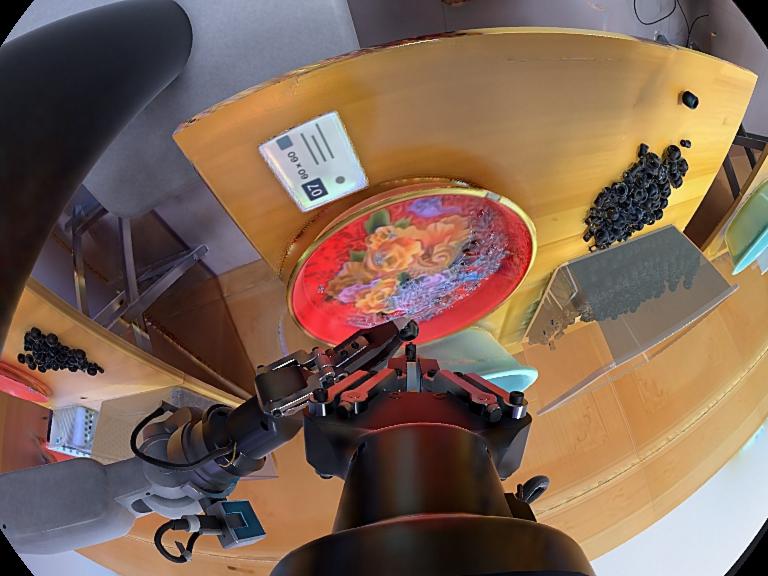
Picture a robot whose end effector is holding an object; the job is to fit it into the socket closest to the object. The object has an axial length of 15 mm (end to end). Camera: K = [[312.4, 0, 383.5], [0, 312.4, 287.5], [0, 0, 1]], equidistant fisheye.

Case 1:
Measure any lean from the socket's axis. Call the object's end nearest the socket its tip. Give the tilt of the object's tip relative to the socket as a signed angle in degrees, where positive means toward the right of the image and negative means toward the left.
+17°

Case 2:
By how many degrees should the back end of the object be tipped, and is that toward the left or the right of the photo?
17°, toward the right.

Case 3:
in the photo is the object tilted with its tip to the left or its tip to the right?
right

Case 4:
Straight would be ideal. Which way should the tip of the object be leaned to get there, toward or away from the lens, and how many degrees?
Away from the lens, 14°

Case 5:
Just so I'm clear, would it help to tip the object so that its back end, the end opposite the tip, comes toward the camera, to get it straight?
Yes
